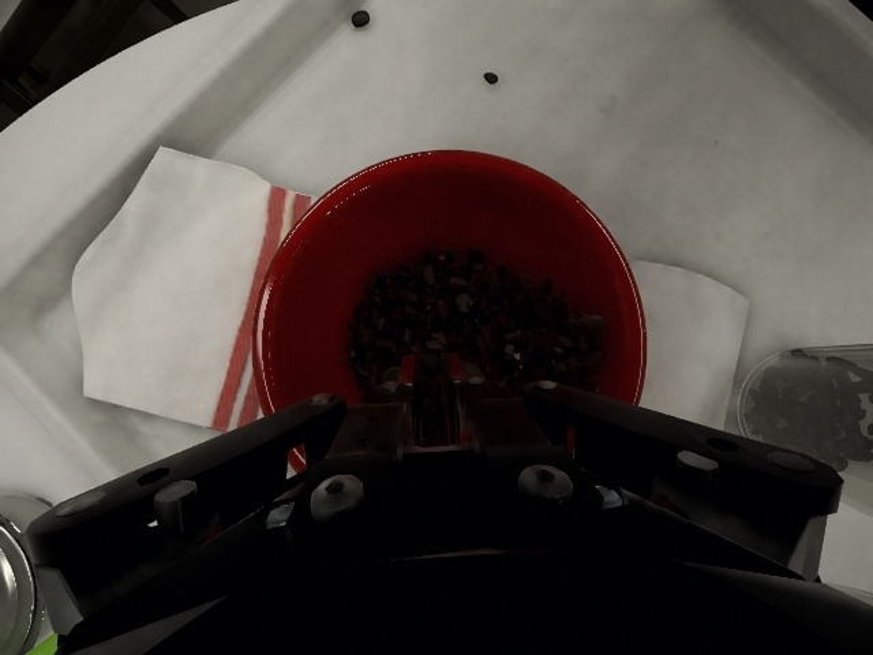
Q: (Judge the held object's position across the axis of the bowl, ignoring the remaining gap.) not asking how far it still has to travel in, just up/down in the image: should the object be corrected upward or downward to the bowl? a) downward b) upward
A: b
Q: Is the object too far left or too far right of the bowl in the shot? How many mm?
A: Left, 6.9 mm
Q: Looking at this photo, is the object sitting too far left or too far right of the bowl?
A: It's sitting too far left.
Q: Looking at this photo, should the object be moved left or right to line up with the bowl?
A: It should be moved right.
